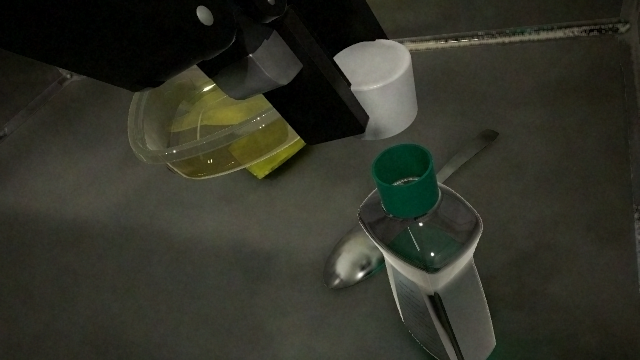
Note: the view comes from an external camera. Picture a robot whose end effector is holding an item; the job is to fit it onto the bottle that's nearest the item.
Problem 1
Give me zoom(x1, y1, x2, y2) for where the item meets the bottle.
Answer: zoom(290, 0, 520, 230)
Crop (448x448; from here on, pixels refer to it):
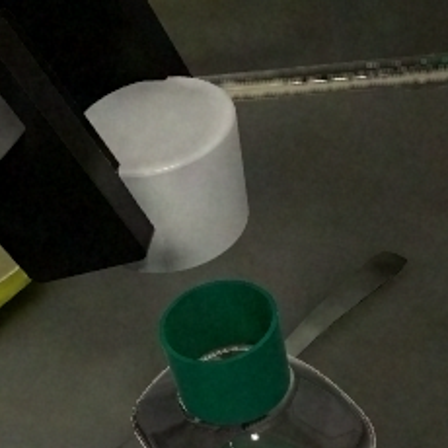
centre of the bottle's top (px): (217, 320)
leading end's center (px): (171, 221)
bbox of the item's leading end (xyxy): [96, 173, 248, 274]
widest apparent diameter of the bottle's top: 121 px
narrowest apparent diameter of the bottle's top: 82 px
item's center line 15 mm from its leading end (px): (154, 139)
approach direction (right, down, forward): [0.31, 0.68, 0.67]
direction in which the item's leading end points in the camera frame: [0.25, 0.66, 0.71]
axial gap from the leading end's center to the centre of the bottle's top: 22 mm
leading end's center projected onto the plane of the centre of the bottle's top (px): (200, 322)
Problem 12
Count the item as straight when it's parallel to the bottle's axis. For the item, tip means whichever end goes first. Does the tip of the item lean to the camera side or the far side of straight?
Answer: It leans to the far side, by 2°.
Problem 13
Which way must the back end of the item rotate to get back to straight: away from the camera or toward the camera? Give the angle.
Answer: Away from the camera, 2°
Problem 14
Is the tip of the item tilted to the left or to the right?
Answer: The tip is tilted to the left.
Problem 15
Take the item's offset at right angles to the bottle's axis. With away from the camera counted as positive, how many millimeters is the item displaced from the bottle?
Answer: 1 mm
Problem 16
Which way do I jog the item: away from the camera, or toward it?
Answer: toward
